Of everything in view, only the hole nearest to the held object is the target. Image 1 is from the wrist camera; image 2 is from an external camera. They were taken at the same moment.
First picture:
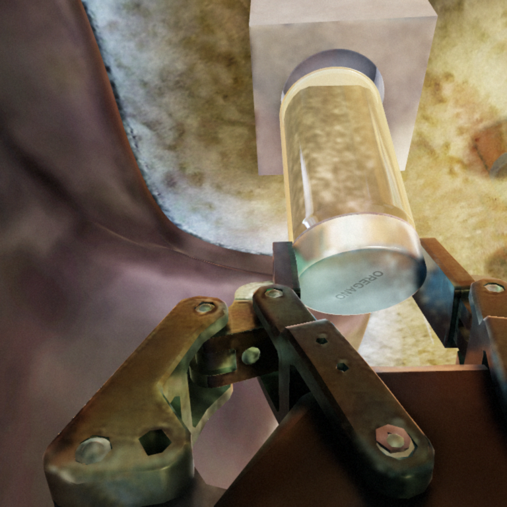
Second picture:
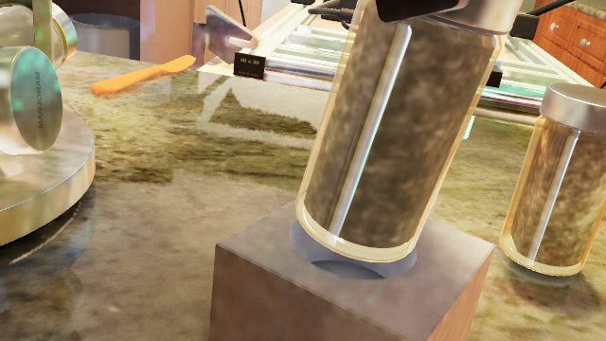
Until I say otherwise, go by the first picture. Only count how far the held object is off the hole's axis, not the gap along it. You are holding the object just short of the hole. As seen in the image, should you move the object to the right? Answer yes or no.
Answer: Yes
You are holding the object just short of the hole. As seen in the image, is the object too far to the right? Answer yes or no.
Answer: No
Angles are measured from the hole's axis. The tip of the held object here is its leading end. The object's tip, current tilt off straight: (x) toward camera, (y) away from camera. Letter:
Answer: x
